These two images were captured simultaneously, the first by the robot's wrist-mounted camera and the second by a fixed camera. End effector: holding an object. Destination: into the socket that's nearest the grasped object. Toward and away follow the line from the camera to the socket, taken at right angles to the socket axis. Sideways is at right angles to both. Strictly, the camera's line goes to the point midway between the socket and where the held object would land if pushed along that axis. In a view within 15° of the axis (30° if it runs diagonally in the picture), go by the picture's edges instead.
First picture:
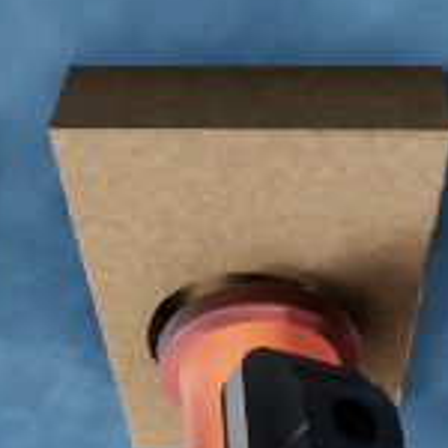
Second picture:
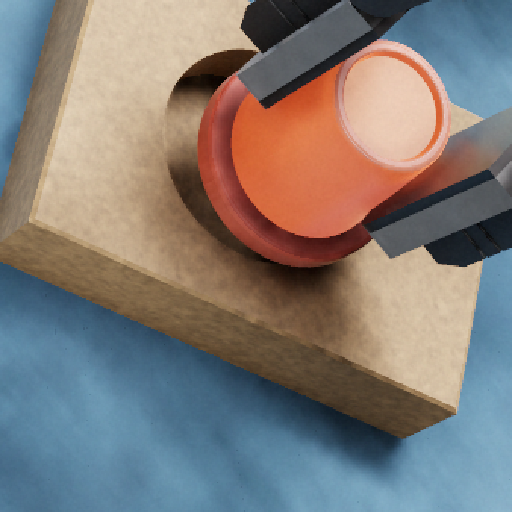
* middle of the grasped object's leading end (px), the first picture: x=258, y=351
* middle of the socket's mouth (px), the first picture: x=250, y=347
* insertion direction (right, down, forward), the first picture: [0.05, -0.79, 0.61]
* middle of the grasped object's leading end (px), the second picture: x=291, y=164
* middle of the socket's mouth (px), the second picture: x=263, y=155
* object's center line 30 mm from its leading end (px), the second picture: x=391, y=106
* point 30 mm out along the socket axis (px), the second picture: x=367, y=83
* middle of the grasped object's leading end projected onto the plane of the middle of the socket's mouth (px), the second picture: x=279, y=172
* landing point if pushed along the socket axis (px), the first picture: x=259, y=334
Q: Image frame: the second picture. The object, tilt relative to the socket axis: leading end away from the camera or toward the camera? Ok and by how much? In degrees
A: away, 5 degrees
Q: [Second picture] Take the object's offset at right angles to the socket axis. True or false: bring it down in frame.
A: False
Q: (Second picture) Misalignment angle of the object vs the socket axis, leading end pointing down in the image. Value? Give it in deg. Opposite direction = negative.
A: -2
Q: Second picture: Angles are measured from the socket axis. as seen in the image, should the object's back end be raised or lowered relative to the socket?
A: it should be raised.
